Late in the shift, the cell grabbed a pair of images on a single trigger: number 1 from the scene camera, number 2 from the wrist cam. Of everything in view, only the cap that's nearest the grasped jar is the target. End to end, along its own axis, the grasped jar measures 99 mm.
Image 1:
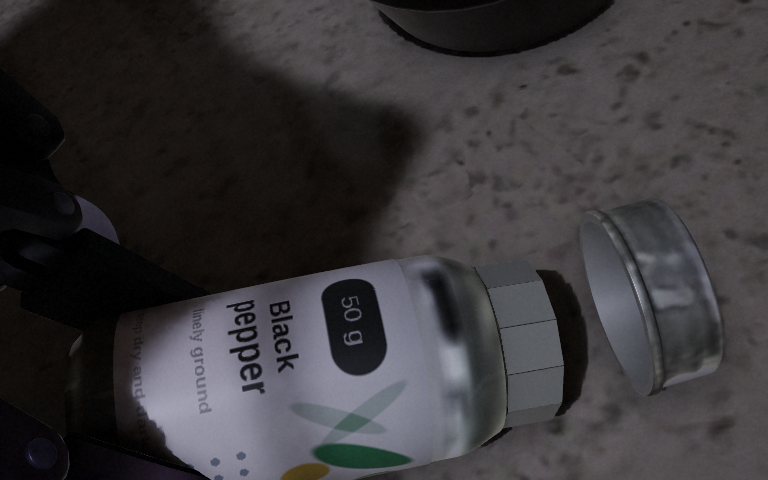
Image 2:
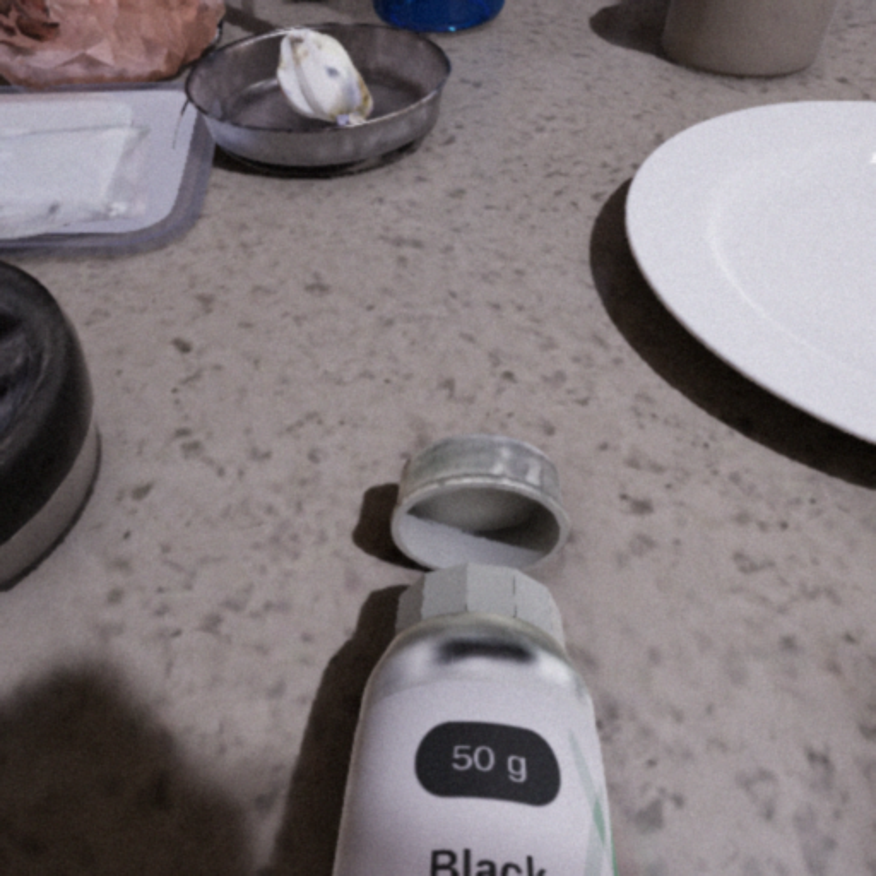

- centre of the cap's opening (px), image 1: (614, 302)
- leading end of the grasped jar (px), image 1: (532, 337)
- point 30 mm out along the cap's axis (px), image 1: (485, 340)
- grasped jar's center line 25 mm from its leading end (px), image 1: (425, 355)
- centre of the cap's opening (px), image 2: (478, 533)
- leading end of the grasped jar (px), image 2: (477, 618)
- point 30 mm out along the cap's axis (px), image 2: (479, 656)
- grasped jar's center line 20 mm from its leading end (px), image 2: (477, 702)
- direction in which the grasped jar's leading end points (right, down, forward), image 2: [0.05, -0.59, 0.80]
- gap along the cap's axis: 19.2 mm
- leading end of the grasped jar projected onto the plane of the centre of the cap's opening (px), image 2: (477, 545)
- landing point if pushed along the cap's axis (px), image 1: (613, 314)
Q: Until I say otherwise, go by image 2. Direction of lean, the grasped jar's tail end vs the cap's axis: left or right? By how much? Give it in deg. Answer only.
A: 0 deg
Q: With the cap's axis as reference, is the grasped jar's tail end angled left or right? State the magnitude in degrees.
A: 0 deg
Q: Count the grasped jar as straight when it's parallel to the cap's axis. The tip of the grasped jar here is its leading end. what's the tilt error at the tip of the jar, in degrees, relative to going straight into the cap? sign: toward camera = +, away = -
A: -12°
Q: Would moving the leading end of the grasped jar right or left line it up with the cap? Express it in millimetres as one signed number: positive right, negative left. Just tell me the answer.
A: 0.4
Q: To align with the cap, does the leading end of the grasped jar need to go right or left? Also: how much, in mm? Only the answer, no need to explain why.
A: 0.4 mm right
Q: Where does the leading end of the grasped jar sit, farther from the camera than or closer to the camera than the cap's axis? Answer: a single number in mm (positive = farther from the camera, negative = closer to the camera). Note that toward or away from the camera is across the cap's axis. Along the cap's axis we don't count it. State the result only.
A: 5.1
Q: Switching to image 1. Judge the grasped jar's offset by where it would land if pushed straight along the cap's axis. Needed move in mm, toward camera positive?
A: 4.5 mm
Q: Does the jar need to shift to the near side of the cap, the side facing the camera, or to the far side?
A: near
